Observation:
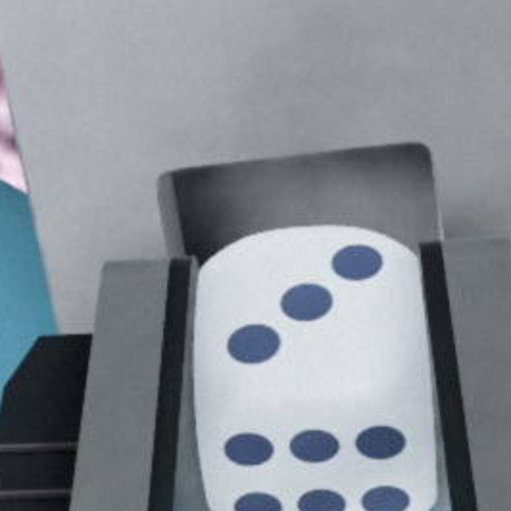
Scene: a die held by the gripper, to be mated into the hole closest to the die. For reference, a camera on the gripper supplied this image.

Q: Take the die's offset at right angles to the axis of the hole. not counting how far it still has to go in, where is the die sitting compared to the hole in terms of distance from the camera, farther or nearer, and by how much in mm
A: nearer, 3.0 mm

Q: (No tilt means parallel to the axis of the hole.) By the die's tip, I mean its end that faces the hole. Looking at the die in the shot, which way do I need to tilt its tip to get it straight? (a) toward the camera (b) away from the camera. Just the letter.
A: b

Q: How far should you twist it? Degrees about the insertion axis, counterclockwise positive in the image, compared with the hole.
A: +2.2
